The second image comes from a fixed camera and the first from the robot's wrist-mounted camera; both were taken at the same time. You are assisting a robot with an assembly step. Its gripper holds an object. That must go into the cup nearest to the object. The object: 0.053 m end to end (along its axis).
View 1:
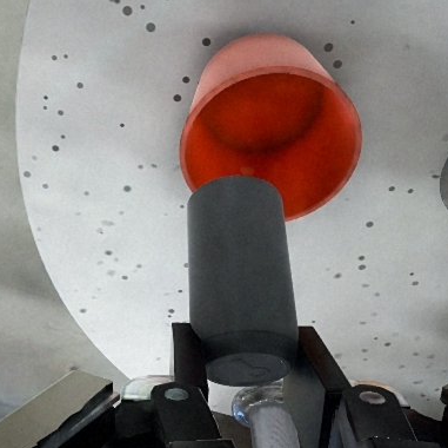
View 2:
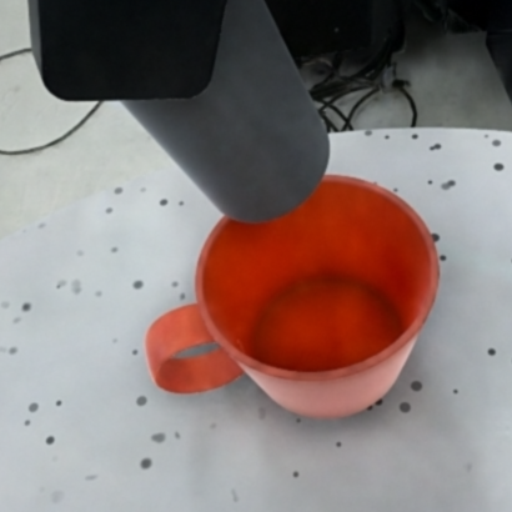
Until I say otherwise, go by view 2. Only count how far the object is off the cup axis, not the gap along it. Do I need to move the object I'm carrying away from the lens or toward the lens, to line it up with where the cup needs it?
I need to move it toward the lens.
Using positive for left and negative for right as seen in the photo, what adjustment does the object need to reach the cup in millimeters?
-5.7 mm
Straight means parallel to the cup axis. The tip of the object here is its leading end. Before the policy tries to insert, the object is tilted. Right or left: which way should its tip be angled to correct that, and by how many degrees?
Left, 15 degrees
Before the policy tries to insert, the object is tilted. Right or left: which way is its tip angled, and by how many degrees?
Right, 15 degrees
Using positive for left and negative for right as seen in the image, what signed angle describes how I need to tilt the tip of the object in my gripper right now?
15°
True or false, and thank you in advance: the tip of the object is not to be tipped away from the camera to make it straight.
True
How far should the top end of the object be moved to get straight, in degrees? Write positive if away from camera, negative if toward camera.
+6°
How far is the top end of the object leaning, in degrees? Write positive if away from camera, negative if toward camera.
-6°
